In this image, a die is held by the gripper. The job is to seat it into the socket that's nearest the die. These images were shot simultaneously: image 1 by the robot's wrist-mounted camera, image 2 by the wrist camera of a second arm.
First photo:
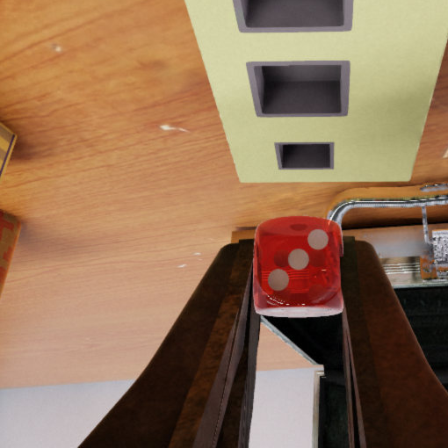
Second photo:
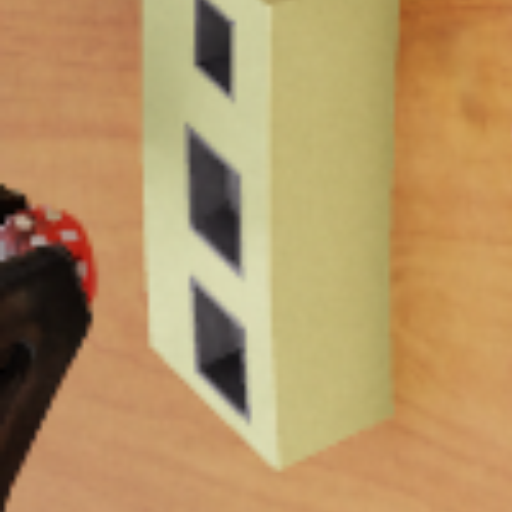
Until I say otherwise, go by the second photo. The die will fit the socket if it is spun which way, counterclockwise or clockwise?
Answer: counterclockwise
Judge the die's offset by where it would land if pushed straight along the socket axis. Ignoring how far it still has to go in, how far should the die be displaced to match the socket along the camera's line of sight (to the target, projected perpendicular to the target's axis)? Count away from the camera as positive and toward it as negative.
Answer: -1.4 mm
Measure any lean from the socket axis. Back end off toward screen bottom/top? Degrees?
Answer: Toward screen top, 6°
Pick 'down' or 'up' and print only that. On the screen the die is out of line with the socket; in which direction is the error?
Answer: down
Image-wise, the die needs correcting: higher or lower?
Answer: Higher
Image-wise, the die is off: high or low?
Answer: Low
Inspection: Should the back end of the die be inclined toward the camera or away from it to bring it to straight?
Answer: The back end should be inclined 3° away from the camera.
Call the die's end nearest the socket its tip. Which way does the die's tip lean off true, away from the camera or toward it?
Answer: Away
